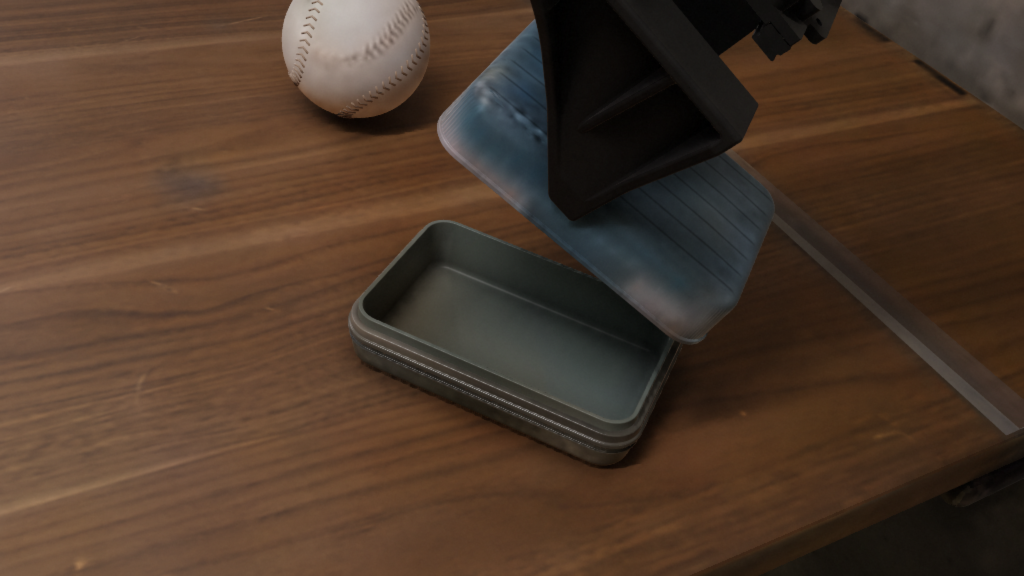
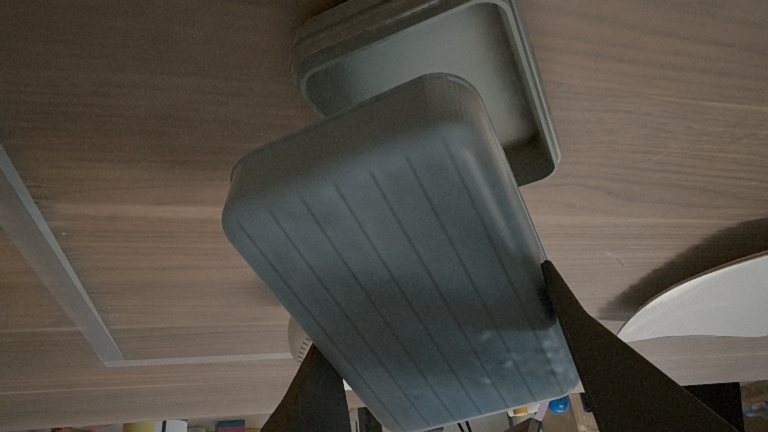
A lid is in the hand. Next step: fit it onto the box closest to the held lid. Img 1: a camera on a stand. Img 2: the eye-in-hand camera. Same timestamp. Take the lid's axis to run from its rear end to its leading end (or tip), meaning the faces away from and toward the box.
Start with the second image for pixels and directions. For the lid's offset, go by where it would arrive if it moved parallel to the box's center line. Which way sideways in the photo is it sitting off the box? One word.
left
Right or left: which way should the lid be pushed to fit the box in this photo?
It should be pushed to the right.
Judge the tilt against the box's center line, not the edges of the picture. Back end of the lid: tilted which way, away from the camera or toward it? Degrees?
Toward the camera, 24°
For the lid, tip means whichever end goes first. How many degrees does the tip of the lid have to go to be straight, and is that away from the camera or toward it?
24°, toward the camera
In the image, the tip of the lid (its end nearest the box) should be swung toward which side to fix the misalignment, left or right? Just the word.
left
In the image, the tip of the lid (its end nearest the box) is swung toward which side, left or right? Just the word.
right
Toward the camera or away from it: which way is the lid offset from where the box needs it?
Toward
